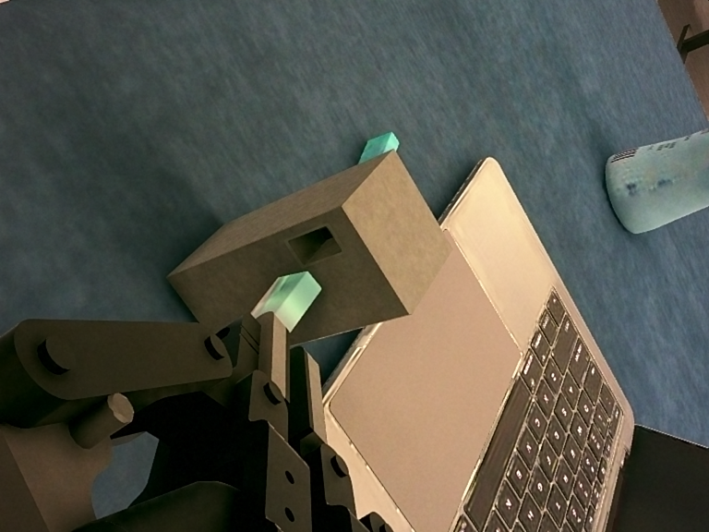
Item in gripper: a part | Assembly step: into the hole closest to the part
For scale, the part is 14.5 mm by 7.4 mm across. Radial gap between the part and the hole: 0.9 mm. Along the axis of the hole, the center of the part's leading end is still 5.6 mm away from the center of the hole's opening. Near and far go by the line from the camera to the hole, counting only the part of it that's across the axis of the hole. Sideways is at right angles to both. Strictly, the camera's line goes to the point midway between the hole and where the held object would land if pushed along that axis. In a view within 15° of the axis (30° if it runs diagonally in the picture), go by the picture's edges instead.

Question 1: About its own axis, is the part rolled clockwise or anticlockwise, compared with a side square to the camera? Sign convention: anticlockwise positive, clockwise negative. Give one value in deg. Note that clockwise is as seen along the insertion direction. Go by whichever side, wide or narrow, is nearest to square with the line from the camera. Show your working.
Across its leading end, its midline runs from (292,273) to (307,291)
Square to the camera, that would run from (290,275) to (310,290)
So it's rolled about 25° clockwise
Answer: -25

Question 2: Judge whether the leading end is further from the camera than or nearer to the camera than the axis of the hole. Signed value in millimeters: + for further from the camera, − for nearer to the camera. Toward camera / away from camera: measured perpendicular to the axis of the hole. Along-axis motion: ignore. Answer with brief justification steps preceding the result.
Leading end at (300,282), hole at (314,246)
Gap along the axis ≈ 5.6 mm
Pushed straight in, it lands at (308,272)
Its miss has a component of 23.4 px further from the camera
Scale that way ≈ 2.36 px/mm
Offset = 23.4 / 2.36 = 9.9 mm
Answer: 9.9

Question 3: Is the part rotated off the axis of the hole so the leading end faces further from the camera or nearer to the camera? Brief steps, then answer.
If it were straight, the part would be seen about 47° from end-on
It's seen about 59° from end-on
Its rear end leans 59 - 47 = 12° further from the camera, so its leading end points nearer to the camera
Answer: nearer
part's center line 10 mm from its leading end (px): (282,306)
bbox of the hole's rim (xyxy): [287, 225, 342, 265]
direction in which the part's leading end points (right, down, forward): [0.48, -0.67, 0.56]
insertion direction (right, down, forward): [0.42, -0.54, 0.73]
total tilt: 12°
